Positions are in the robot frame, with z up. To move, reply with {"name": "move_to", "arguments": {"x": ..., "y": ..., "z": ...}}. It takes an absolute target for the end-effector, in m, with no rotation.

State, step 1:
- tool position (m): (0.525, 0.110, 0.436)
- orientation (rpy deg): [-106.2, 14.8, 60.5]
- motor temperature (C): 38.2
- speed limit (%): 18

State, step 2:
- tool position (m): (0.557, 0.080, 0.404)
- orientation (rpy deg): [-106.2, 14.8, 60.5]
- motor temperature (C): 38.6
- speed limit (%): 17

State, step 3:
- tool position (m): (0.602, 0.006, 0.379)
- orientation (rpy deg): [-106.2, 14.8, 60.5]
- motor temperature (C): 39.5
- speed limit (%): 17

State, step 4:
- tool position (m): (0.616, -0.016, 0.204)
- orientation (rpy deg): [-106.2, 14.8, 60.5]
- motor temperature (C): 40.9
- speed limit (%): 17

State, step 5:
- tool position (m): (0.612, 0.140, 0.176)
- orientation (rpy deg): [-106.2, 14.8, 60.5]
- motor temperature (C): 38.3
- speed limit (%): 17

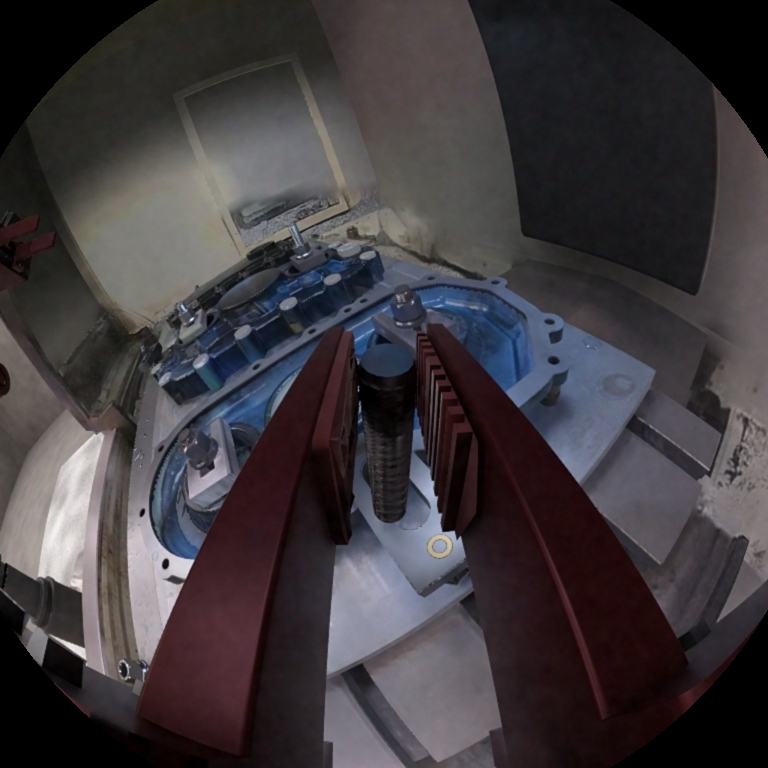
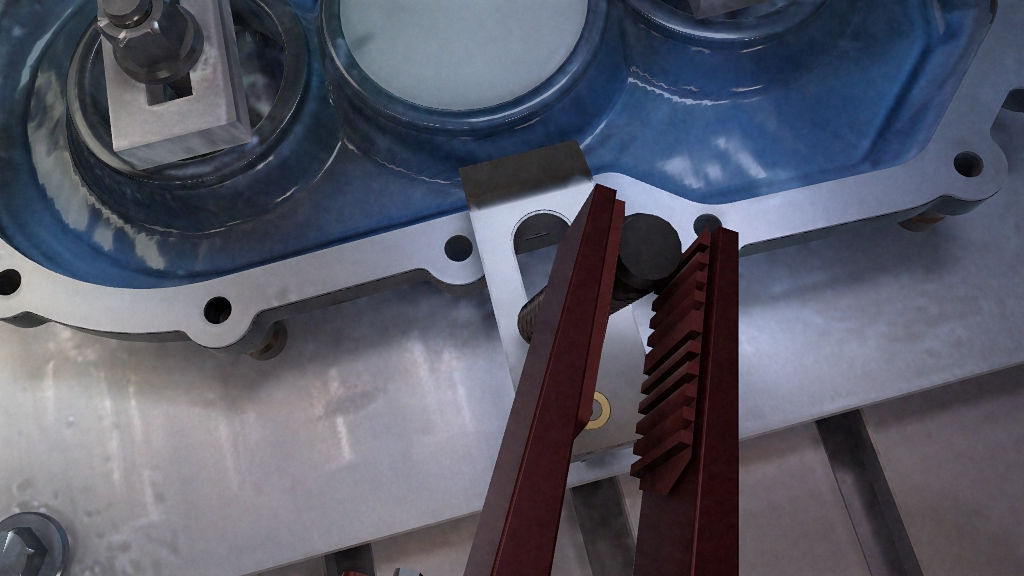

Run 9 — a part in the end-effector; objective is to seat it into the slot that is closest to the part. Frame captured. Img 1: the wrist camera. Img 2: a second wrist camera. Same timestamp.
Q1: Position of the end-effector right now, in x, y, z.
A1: (0.612, 0.140, 0.176)
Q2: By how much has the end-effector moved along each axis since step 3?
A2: (0.010, 0.134, -0.203)
